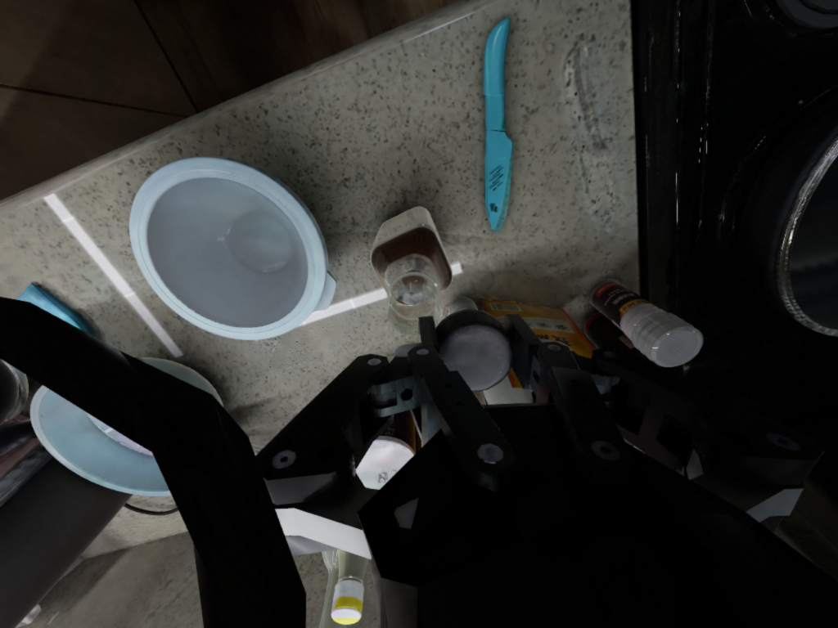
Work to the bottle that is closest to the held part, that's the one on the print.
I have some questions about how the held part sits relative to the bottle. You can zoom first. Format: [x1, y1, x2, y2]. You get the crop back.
[360, 190, 590, 420]
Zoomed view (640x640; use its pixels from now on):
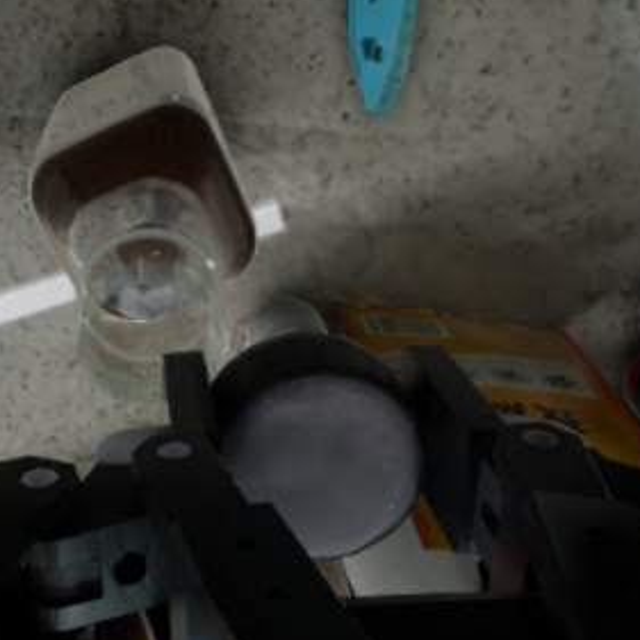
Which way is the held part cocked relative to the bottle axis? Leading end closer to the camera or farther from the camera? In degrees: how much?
5.8° farther
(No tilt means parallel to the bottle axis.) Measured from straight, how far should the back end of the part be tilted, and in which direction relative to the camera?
5.8°, away from the camera
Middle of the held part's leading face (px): (301, 427)
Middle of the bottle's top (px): (149, 346)
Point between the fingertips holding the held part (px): (298, 395)
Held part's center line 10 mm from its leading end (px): (310, 451)
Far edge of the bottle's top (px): (162, 408)
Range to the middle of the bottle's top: 21.0 cm
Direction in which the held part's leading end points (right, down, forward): [-0.03, -0.35, 0.94]
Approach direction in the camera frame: [-0.03, -0.45, 0.89]
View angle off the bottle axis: 26.5°
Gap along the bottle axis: 43 mm
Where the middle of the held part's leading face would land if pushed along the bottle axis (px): (270, 330)
